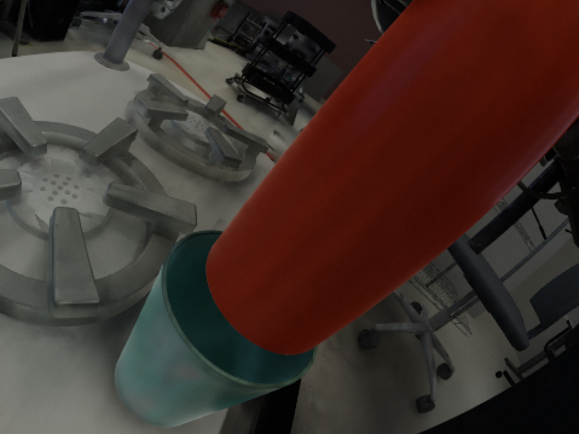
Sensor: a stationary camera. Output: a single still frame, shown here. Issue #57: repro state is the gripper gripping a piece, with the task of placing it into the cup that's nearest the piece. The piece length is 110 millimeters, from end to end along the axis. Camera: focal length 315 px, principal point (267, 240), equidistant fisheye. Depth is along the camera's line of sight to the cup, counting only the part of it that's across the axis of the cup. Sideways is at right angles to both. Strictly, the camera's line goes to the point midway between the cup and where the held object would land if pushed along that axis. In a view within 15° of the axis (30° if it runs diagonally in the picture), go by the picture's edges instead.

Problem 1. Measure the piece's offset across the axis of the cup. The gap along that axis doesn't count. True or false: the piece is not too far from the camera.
True
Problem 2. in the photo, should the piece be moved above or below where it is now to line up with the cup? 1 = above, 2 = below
1
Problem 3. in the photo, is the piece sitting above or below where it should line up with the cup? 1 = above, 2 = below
2
